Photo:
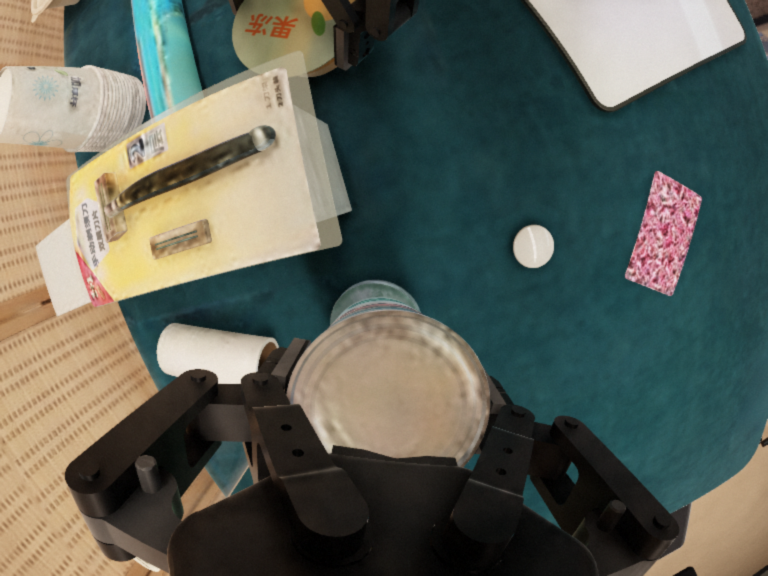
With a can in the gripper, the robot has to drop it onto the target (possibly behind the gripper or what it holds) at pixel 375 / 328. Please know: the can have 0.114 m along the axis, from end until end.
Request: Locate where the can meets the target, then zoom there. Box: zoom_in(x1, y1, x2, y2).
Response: zoom_in(200, 220, 530, 550)
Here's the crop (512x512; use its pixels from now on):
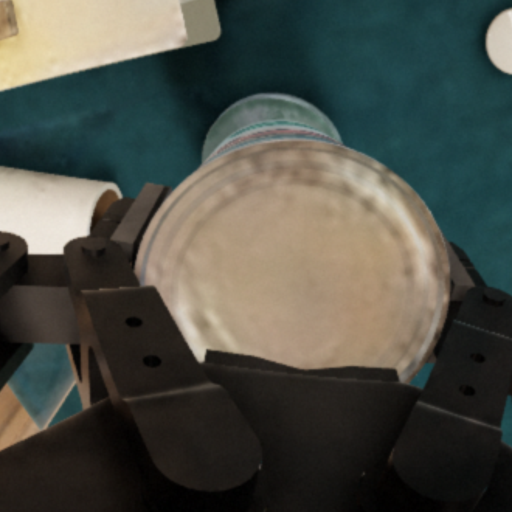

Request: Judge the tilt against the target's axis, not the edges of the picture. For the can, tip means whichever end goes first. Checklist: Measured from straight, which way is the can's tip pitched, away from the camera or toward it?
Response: The tip is pitched 18° away from the camera.

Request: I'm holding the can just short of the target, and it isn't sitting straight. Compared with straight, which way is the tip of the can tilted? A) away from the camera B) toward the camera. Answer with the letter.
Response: A

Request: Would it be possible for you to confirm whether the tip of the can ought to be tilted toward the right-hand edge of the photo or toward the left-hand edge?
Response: It ought to be tilted toward the right-hand edge.

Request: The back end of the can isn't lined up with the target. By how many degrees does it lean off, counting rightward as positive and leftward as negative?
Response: +4°

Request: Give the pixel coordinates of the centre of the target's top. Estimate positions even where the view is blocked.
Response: x=271, y=167

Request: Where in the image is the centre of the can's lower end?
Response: x=278, y=198

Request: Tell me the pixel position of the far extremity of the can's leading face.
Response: x=255, y=271

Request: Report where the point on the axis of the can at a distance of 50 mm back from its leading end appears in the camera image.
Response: x=284, y=227

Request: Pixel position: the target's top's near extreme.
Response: x=293, y=101

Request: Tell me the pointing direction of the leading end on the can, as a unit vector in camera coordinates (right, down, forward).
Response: [-0.05, -0.01, 1.00]

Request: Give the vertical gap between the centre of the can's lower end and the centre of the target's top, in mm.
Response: 29.5 mm

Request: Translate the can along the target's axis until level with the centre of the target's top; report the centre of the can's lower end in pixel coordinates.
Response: x=287, y=170

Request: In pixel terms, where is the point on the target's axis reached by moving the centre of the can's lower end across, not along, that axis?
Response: x=261, y=195
